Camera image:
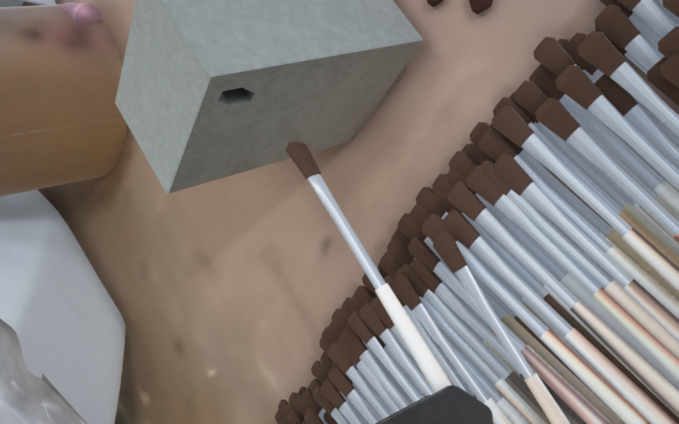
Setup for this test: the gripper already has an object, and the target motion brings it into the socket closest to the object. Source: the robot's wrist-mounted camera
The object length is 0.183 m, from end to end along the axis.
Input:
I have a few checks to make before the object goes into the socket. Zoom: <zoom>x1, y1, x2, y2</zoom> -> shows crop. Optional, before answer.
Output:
<zoom>190, 40, 410, 260</zoom>
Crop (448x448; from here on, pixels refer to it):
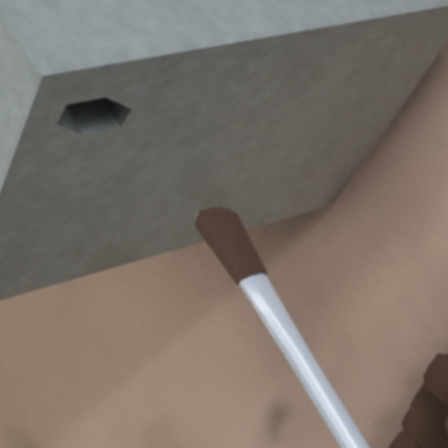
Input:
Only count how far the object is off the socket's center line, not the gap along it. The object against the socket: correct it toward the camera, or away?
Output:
toward the camera
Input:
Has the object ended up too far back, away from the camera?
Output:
Yes
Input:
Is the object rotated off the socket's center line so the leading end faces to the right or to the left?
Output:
Right
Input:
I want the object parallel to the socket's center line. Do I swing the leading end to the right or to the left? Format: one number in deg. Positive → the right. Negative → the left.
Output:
-2
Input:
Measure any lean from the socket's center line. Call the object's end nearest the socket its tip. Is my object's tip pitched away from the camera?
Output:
No.
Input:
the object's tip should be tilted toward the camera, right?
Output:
no
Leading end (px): [210, 210]
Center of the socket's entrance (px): [94, 116]
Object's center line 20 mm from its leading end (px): [295, 349]
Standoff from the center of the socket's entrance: 15.2 mm
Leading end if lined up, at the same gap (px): [158, 215]
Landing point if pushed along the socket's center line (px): [147, 115]
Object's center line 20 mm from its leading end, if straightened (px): [298, 343]
